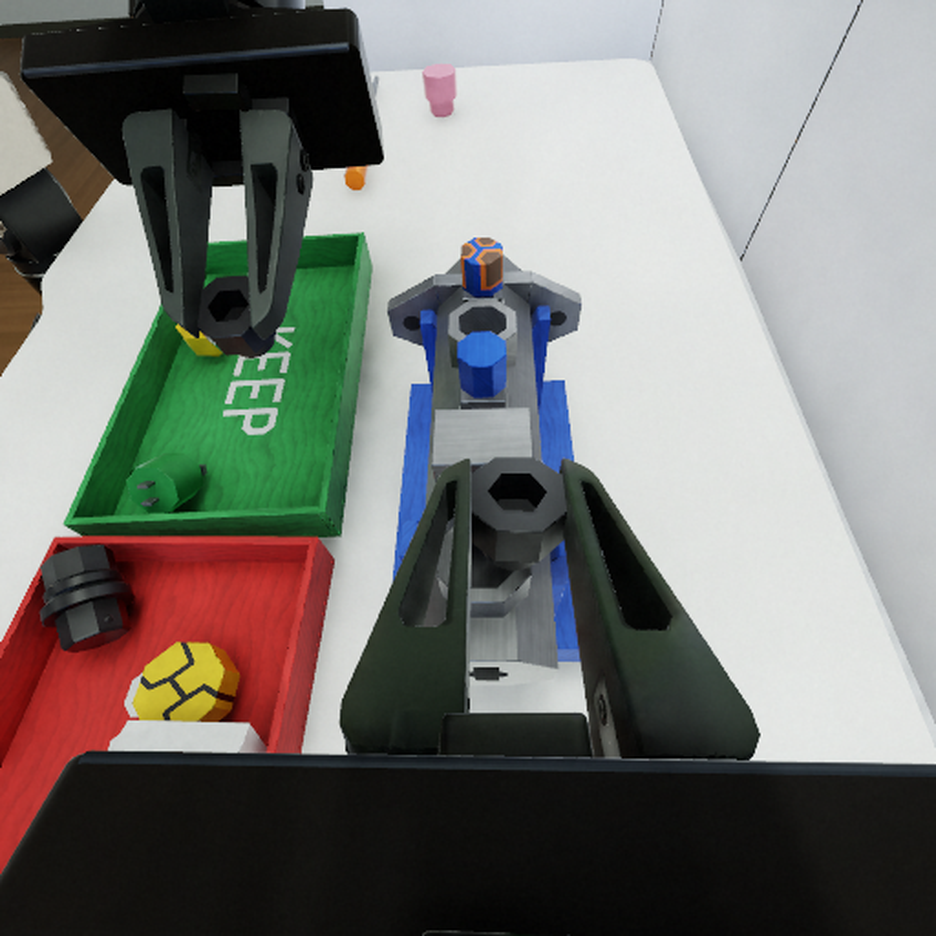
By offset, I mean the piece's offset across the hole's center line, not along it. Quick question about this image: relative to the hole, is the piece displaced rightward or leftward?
It's displaced rightward.

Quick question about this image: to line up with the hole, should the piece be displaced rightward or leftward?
It should be displaced leftward.

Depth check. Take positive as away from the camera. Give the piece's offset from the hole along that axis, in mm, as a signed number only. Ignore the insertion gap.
+1.5

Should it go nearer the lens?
Yes

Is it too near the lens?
No

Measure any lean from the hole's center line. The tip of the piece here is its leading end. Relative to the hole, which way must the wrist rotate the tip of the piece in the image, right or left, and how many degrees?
Right, 2 degrees

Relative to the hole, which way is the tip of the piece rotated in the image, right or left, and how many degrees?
Left, 2 degrees

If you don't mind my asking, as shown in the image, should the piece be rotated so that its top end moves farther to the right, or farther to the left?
Its top end should move 2° farther to the left.

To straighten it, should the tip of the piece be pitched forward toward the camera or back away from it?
The tip should be pitched back away from the camera.

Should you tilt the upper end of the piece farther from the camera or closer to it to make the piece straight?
closer

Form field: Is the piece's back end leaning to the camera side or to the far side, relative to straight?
The back end leans 15° to the far side.
